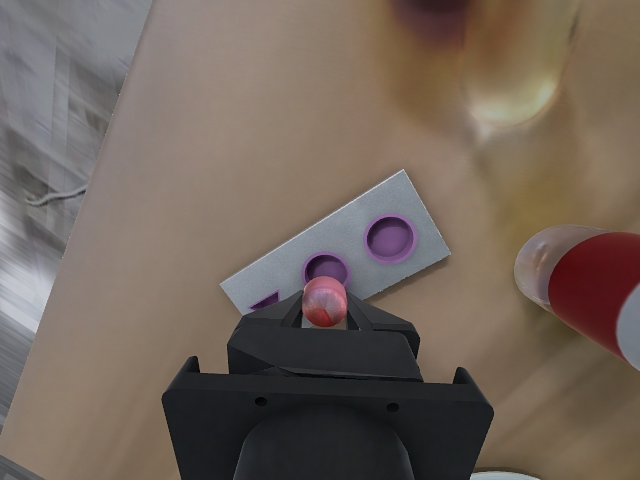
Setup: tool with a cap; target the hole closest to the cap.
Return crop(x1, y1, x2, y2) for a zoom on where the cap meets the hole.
crop(270, 220, 400, 350)
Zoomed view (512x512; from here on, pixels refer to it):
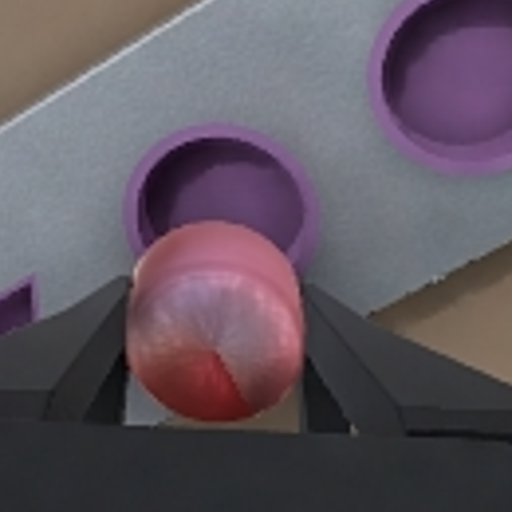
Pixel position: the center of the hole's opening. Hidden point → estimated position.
[220, 219]
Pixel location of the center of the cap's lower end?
[215, 299]
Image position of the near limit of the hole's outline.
[235, 137]
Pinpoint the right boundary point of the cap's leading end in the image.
[300, 312]
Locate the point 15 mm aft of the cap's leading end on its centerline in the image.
[214, 343]
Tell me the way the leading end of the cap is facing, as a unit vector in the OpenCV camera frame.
[0.03, -0.30, 0.95]
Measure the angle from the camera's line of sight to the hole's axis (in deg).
22.3°
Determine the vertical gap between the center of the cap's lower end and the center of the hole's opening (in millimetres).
6.9 mm
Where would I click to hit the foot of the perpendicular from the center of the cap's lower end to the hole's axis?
[218, 233]
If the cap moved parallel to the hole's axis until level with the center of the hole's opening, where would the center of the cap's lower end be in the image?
[217, 283]
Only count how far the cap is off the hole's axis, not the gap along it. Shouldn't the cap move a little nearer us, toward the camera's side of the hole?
Yes
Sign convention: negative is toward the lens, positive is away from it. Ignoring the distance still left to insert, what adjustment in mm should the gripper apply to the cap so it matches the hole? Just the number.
-13.3
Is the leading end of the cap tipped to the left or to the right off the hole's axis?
left
